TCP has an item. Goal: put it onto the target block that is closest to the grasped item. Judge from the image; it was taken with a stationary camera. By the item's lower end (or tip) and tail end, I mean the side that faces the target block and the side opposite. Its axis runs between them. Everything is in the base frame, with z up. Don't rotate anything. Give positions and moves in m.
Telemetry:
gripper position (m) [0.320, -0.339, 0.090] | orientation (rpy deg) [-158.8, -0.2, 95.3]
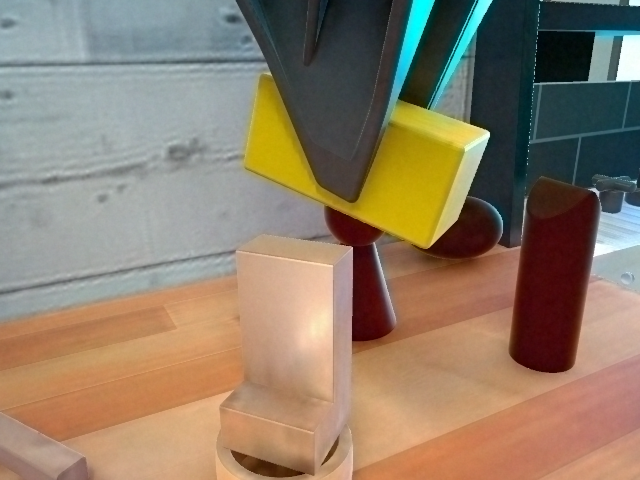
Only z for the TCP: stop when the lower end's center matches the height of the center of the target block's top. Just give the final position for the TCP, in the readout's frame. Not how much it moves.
[0.320, -0.339, 0.079]

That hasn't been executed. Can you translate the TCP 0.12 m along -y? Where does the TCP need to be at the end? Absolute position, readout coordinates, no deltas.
[0.320, -0.459, 0.090]
